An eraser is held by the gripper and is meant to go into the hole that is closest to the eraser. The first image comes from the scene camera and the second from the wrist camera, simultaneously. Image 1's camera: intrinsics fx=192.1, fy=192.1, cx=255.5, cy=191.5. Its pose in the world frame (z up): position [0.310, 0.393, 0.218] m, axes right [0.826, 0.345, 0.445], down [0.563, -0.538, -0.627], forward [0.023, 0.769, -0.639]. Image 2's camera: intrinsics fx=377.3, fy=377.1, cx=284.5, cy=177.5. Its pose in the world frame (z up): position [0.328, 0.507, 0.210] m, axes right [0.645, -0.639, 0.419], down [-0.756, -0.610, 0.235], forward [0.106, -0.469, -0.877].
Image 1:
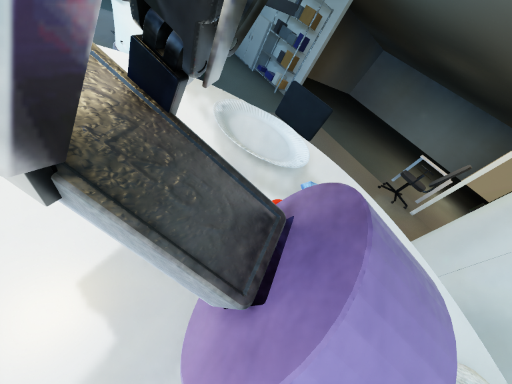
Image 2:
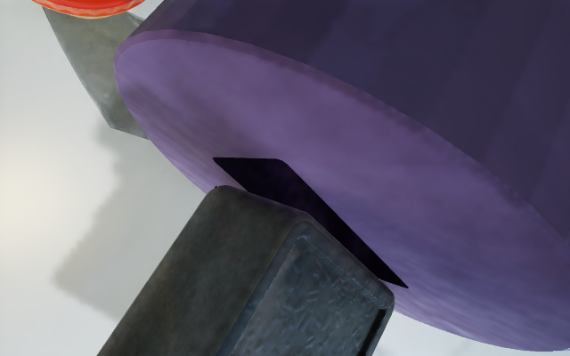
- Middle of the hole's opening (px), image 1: (261, 257)
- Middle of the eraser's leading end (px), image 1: (255, 260)
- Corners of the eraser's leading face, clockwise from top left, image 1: (258, 231), (288, 218), (251, 311), (219, 307)
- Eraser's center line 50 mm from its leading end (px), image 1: (174, 196)
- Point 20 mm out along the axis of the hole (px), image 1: (234, 232)
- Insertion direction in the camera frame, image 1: [0.69, 0.70, 0.18]
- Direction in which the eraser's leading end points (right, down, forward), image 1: [0.74, 0.65, 0.19]
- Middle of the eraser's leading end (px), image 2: (313, 239)
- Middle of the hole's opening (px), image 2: (310, 223)
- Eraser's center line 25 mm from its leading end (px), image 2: (260, 332)
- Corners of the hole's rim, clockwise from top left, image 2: (208, 156), (282, 158), (411, 290), (326, 260)
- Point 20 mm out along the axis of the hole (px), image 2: (267, 296)
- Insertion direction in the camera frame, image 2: [0.52, -0.79, 0.32]
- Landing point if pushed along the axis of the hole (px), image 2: (318, 231)
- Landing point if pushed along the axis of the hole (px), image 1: (258, 263)
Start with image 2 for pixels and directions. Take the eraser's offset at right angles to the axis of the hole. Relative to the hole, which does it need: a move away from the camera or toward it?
toward
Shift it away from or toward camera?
Toward
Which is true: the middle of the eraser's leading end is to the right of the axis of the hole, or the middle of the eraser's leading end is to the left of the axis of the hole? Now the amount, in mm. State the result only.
Right, 3 mm
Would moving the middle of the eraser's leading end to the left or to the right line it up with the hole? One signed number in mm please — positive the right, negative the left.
-3
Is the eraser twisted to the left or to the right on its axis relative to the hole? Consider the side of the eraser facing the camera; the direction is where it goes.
Right
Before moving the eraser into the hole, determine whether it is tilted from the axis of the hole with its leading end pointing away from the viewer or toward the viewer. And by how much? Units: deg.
Toward, 4°
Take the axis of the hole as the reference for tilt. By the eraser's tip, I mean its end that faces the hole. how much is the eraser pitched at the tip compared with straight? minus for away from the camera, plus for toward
+4°
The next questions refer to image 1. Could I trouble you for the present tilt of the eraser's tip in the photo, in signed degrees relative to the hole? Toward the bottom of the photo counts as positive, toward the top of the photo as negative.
-4°
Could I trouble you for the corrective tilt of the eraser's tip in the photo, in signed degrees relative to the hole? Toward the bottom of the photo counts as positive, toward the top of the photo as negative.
+4°
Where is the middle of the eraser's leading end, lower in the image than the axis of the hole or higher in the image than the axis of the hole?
Lower
